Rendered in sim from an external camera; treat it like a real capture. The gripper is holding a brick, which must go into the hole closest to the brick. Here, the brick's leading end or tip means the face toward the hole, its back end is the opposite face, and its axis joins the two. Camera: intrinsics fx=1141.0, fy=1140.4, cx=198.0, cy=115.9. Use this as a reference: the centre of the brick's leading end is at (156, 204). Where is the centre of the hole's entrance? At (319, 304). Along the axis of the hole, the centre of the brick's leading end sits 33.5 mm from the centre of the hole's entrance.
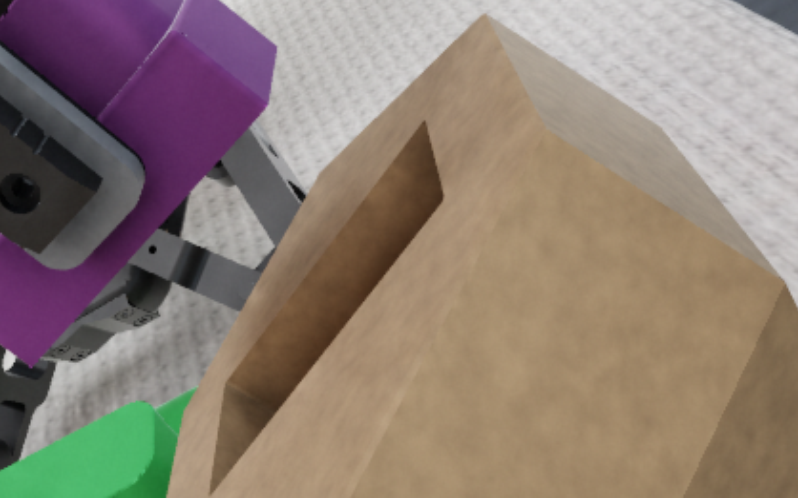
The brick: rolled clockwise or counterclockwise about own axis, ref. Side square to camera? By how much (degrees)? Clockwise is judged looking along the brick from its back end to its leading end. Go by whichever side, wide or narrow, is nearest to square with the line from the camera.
Clockwise, 25 degrees
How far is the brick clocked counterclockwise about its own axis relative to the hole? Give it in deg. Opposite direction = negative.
-1
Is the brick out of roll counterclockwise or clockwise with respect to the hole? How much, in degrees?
Clockwise, 1 degree
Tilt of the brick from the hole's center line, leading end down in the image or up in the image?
Down
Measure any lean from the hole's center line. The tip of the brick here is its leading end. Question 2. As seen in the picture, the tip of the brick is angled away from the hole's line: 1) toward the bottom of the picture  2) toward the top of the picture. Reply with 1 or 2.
1
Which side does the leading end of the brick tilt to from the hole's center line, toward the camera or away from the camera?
Away
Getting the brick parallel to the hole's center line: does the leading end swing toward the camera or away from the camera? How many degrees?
Toward, 3 degrees
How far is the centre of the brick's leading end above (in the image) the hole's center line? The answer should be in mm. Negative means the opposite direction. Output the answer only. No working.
0
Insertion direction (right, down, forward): [0.85, 0.52, 0.10]
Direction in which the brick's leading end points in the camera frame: [0.78, 0.61, 0.14]
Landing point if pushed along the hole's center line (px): (319, 304)
